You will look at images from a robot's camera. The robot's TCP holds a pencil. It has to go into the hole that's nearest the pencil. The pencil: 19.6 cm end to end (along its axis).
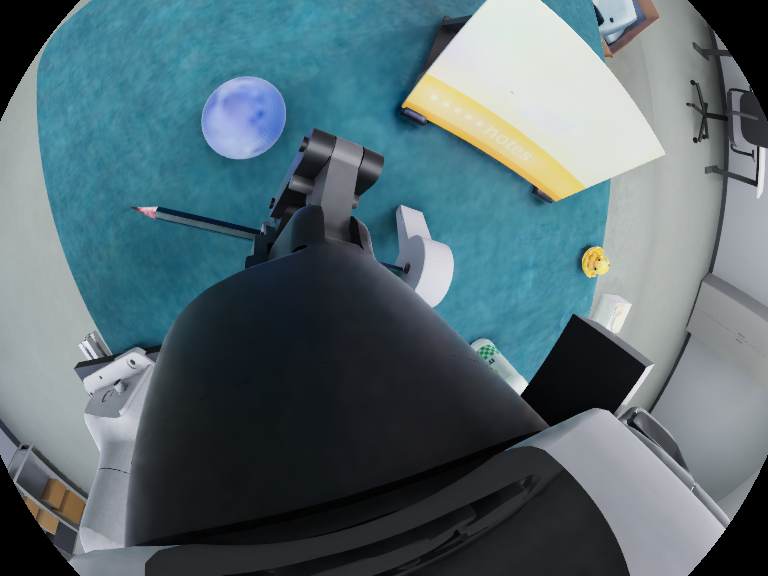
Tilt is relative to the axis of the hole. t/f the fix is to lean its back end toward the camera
false
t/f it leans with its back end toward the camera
true
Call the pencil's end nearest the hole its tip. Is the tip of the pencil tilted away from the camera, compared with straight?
Yes
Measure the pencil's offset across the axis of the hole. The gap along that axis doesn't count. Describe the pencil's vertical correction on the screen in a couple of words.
Move it up
